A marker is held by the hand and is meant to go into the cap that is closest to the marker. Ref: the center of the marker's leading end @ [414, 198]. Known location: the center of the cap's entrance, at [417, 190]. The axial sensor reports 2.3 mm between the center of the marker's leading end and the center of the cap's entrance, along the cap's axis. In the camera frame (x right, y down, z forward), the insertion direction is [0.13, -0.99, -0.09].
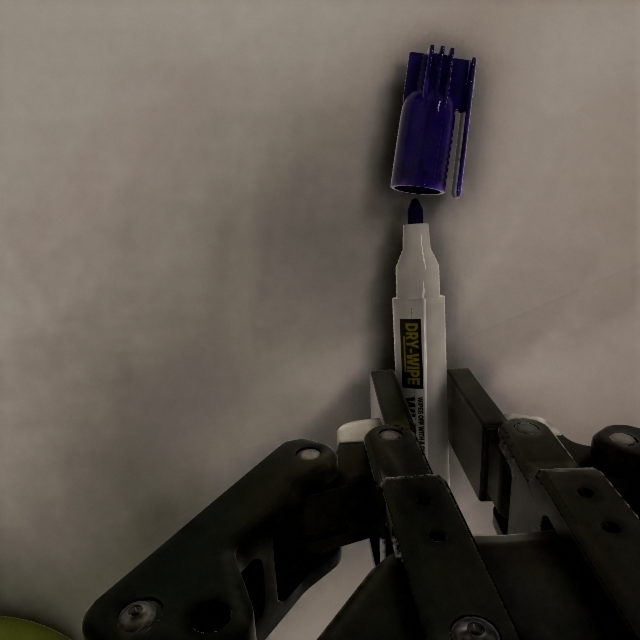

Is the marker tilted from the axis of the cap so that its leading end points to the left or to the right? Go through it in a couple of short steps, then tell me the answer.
Leading end at [414, 198]
50 mm back along its center line: [420, 369]
If it were straight, that would be at [390, 368]
The difference has a component of 30.4 px to the right
At about 3.43 px/mm, that's 30.4 / 3.43 = 8.9 mm
Its rear end leans asin(8.9 / 50) = 10° that way, so its leading end points to the left
So: Left
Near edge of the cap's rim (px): [417, 186]
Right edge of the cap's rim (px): [440, 192]
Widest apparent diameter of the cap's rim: 47 px
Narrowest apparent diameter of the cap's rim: 8 px
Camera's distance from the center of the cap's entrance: 16.6 cm
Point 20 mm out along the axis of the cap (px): [407, 259]
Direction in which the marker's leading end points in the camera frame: [-0.05, -0.99, -0.10]
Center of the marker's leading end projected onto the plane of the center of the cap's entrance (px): [415, 189]
